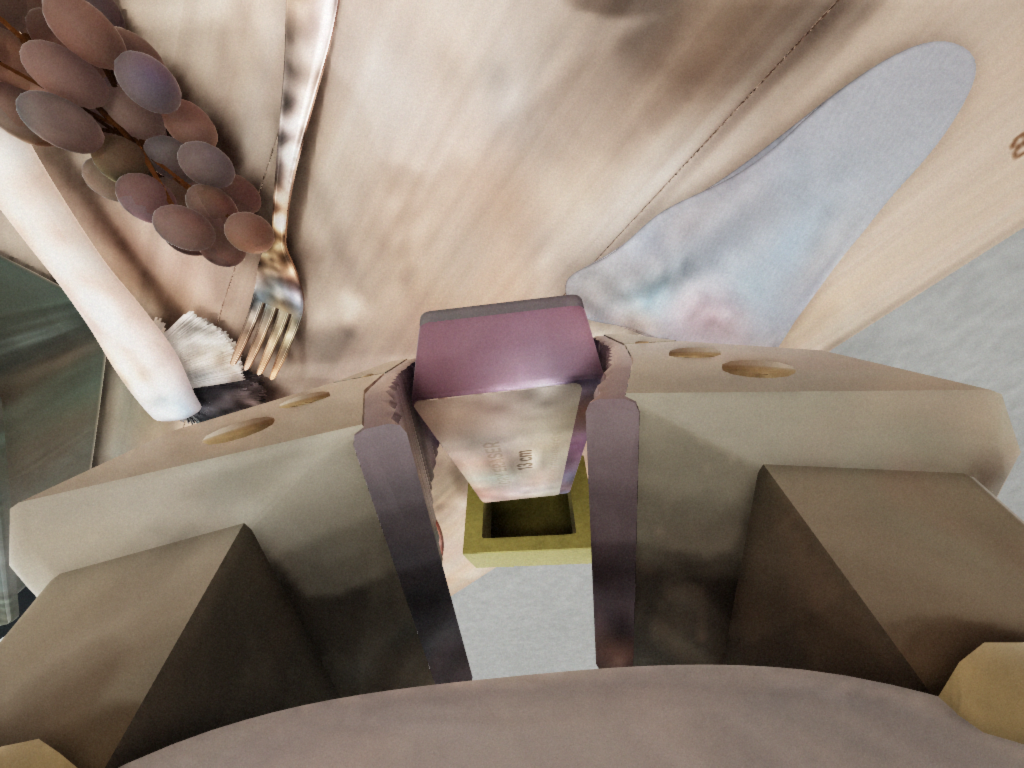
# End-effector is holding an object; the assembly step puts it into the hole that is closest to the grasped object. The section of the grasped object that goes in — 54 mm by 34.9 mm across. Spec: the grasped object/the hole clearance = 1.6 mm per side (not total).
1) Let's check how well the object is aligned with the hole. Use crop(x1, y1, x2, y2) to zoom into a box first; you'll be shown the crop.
crop(250, 190, 690, 630)
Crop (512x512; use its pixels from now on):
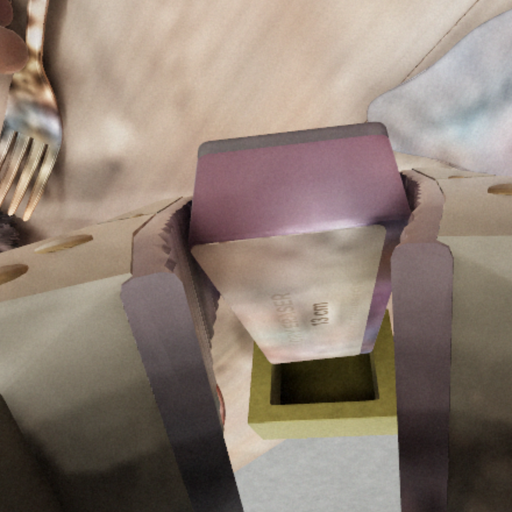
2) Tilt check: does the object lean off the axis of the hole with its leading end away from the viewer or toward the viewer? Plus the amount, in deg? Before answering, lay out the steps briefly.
Leading end at [317, 326]
50 mm back along its center line: [312, 292]
If it were straight, that would be at [308, 278]
The difference has a component of 14.1 px toward the viewer
At about 1.96 px/mm, that's 14.1 / 1.96 = 7.2 mm
Its back end leans asin(7.2 / 50) = 8° that way, so its leading end points away from the viewer
Final answer: away, 8°
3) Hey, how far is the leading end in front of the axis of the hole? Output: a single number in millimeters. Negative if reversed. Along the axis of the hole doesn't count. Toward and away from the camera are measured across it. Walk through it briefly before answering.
Leading end at [317, 326], hole at [322, 365]
Gap along the axis ≈ 14.4 mm
Pushed straight in, it lands at [319, 337]
Its miss has a component of 28.1 px away from the viewer
Scale that way ≈ 1.74 px/mm
Offset = 28.1 / 1.74 = 16.1 mm
Final answer: -16.1
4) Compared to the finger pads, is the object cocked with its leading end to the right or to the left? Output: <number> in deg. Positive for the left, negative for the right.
0
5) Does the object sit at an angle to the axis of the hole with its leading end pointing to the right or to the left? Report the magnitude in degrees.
left, 1°
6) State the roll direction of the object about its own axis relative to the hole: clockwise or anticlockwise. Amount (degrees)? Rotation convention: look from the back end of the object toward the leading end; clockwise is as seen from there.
anticlockwise, 3°
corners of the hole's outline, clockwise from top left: [272, 335], [370, 329], [380, 400], [269, 405]
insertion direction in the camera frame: [0.11, 0.64, 0.76]
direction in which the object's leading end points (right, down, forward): [0.07, 0.53, 0.84]
